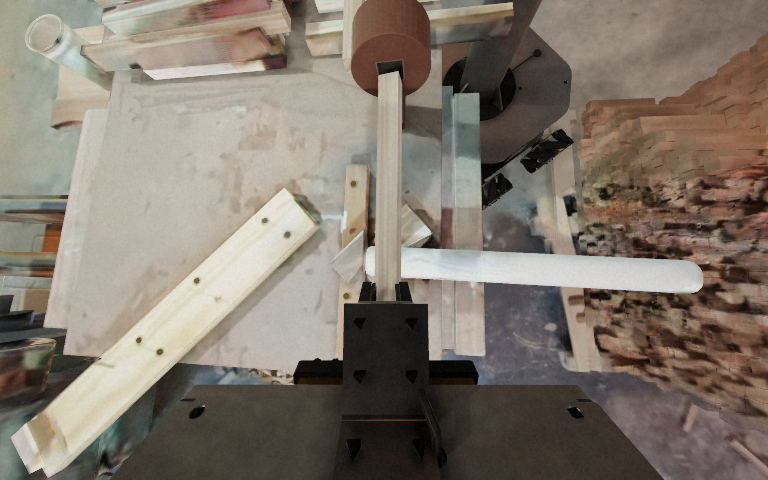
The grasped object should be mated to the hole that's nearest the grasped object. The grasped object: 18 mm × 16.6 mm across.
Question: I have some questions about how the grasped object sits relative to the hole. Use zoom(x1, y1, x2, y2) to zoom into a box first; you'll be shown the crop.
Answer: zoom(340, 40, 470, 170)
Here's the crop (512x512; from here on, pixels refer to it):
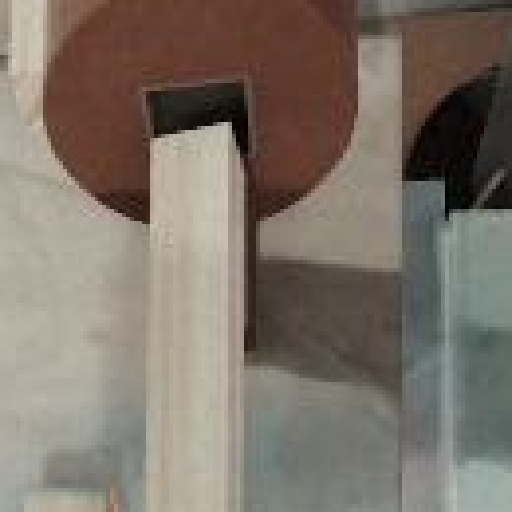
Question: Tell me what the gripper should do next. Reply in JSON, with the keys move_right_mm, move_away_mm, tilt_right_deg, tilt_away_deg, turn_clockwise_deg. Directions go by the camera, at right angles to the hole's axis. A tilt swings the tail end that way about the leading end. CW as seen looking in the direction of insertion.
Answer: {"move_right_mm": -0.1, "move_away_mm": -0.3, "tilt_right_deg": 0, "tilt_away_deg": 0, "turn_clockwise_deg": 7}
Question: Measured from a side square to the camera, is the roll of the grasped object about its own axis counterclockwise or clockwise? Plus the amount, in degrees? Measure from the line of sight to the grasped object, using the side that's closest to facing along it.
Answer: Counterclockwise, 15°
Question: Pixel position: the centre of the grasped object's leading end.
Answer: (199, 157)
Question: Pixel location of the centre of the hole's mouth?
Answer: (199, 123)
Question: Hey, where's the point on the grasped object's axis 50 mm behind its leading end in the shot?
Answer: (197, 364)
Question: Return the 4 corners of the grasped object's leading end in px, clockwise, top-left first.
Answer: (151, 137), (230, 120), (246, 177), (171, 191)
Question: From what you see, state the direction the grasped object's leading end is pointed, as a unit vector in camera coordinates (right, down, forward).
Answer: [0.02, -0.99, 0.12]
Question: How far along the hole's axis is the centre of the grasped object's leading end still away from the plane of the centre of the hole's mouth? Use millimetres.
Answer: 8 mm
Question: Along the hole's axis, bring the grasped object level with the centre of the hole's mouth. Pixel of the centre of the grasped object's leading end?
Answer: (199, 124)
